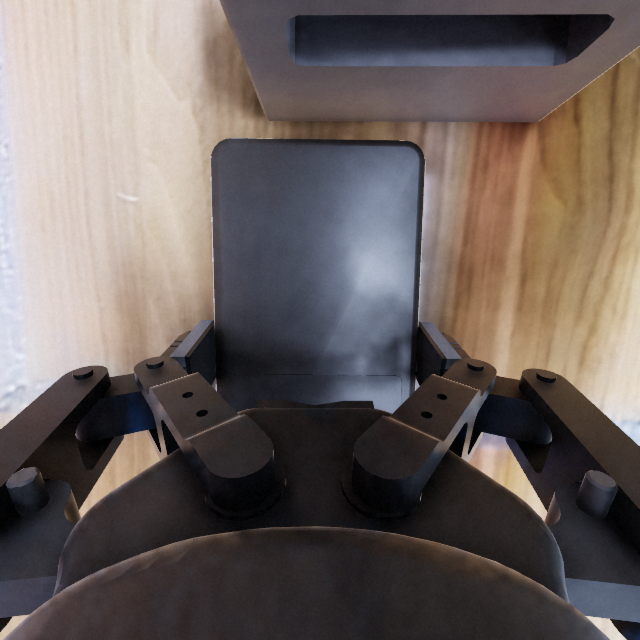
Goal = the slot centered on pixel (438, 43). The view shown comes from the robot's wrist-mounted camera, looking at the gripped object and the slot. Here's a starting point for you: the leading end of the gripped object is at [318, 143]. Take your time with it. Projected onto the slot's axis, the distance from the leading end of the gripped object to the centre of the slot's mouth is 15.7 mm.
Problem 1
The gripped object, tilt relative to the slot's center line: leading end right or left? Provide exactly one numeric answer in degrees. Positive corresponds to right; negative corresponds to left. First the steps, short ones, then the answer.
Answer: Leading end at [318, 143]
50 mm back along its center line: [317, 269]
If it were straight, that would be at [316, 269]
The difference has a component of 0.7 px right
At about 2.36 px/mm, that's 0.7 / 2.36 = 0.3 mm
Its tail end leans asin(0.3 / 50) = 0° that way
Answer: 0

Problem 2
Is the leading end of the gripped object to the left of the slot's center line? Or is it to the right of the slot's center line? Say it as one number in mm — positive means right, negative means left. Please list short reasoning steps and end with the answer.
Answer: Leading end at [318, 143], slot at [438, 43]
Gap along the axis ≈ 15.7 mm
Pushed straight in, it lands at [319, 101]
Its miss has a component of 115.1 px left
Scale that way ≈ 2.93 px/mm
Offset = 115.1 / 2.93 = 39.3 mm
Answer: -39.3

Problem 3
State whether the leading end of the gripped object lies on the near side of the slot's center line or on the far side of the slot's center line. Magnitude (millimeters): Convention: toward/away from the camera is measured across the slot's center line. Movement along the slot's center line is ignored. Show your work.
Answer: Leading end at [318, 143], slot at [438, 43]
Gap along the axis ≈ 15.7 mm
Pushed straight in, it lands at [319, 101]
Its miss has a component of 50.9 px to the far side
Scale that way ≈ 1.71 px/mm
Offset = 50.9 / 1.71 = 29.8 mm
Answer: far side, 29.8 mm

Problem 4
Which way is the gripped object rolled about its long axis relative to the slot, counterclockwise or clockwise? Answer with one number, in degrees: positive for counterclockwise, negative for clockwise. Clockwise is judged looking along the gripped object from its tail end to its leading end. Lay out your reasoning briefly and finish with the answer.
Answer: Across its leading end, its midline runs from [223, 142] to [413, 145]
Matched to the slot, that would run from [224, 143] to [413, 143]
So it's rolled about 2° clockwise
Answer: -2

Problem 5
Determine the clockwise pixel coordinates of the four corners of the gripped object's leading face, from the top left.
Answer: [218, 134], [418, 137], [408, 152], [228, 149]

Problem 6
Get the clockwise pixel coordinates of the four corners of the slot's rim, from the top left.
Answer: [282, 15], [624, 14], [566, 66], [291, 66]
